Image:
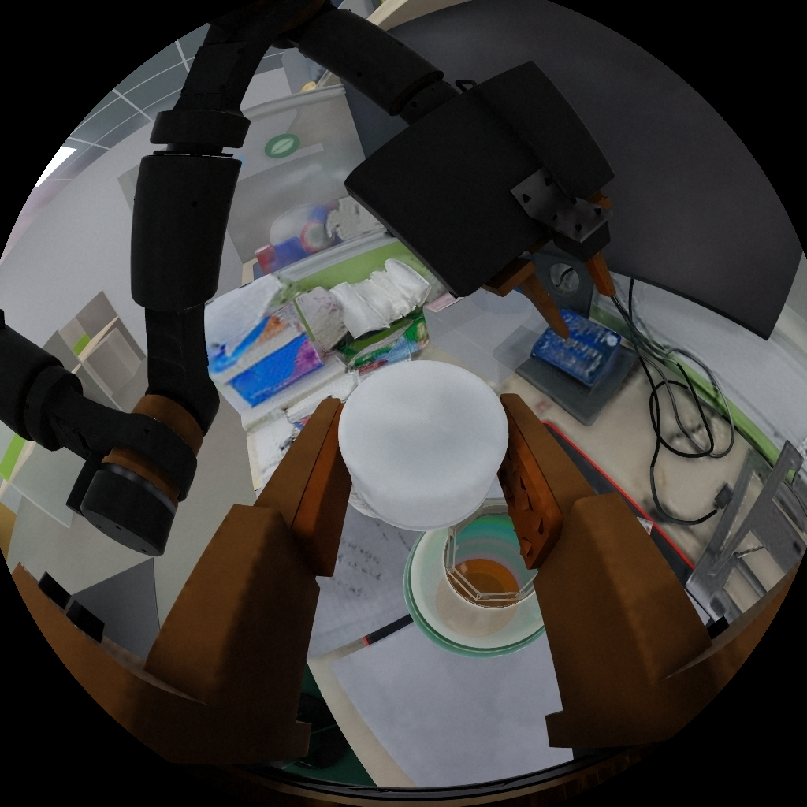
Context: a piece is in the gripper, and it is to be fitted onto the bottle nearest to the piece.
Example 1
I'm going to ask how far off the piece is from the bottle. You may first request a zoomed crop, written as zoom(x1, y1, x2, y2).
zoom(200, 320, 570, 690)
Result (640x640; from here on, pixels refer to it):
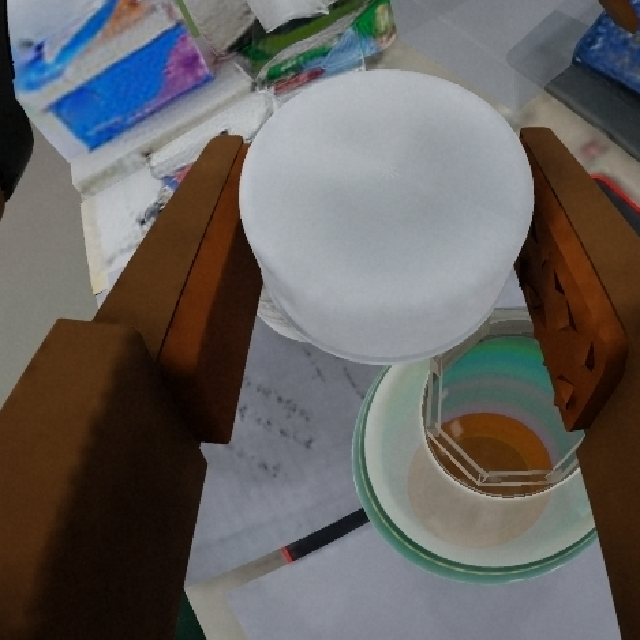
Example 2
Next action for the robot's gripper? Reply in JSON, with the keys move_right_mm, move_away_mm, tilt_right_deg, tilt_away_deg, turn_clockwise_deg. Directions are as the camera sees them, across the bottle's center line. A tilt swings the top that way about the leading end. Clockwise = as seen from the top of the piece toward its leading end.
{"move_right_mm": 15.6, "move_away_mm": -16.6, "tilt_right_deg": -9, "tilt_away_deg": 4, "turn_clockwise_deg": 0}
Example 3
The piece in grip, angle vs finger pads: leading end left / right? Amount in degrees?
0 degrees
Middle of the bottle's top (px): (521,390)
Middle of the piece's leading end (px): (385,244)
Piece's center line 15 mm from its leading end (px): (386,175)
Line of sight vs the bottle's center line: 15 degrees
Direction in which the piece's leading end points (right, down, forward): [0.05, 0.61, 0.79]
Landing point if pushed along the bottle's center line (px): (397,284)
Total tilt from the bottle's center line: 10 degrees
